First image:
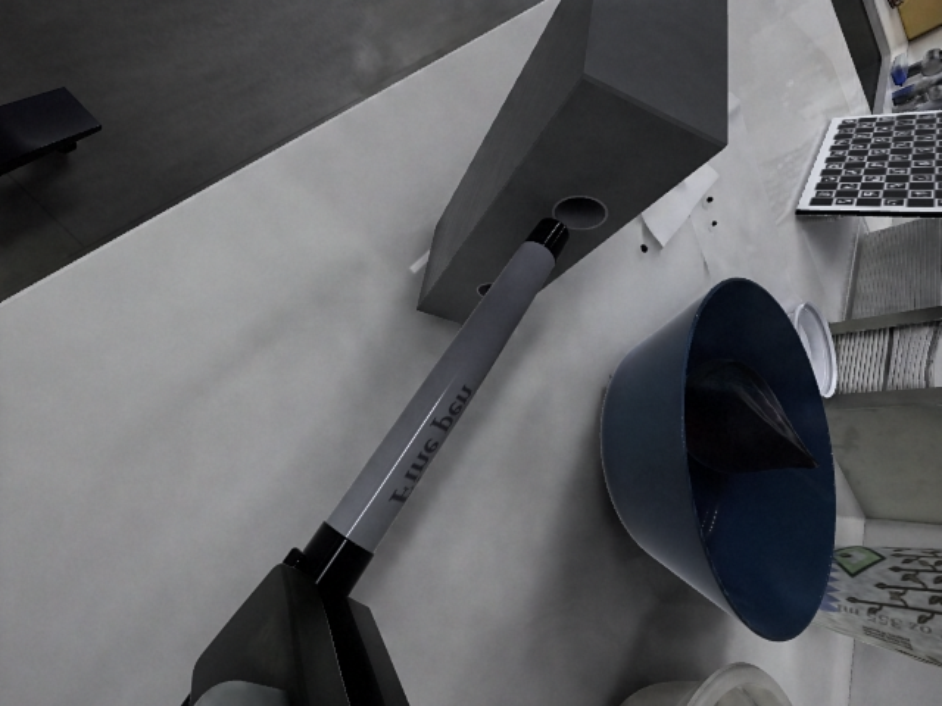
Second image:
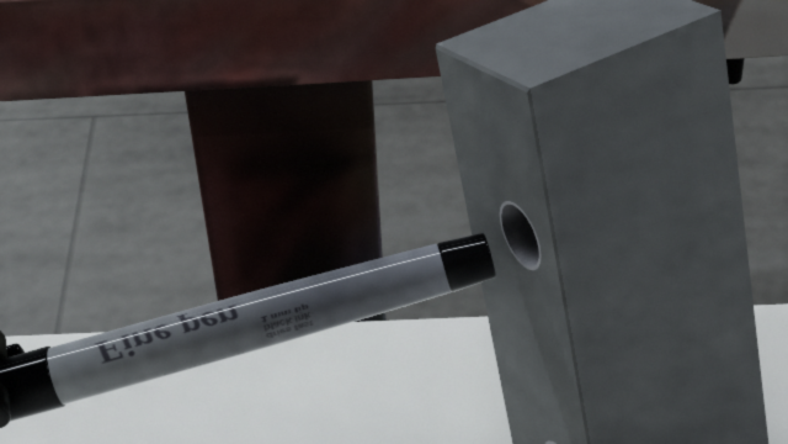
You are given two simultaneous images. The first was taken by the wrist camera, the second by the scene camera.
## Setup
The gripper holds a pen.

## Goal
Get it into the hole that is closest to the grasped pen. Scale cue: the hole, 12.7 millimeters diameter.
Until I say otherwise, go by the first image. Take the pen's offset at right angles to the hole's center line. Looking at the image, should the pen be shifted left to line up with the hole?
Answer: No

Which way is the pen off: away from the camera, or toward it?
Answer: away

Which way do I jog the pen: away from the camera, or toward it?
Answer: toward

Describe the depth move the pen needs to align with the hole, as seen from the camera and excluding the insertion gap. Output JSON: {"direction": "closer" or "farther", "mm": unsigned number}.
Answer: {"direction": "closer", "mm": 1.5}

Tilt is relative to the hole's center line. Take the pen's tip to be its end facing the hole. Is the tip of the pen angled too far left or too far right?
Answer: Too far right

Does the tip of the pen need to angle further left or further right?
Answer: Further left

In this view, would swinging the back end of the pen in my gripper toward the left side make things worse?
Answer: Yes

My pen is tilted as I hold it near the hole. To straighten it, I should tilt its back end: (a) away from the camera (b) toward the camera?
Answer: a

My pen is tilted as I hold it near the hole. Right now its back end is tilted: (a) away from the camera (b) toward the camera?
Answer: b

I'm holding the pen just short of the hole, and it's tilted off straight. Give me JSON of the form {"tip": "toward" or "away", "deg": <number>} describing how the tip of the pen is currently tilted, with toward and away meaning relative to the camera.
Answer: {"tip": "away", "deg": 7}
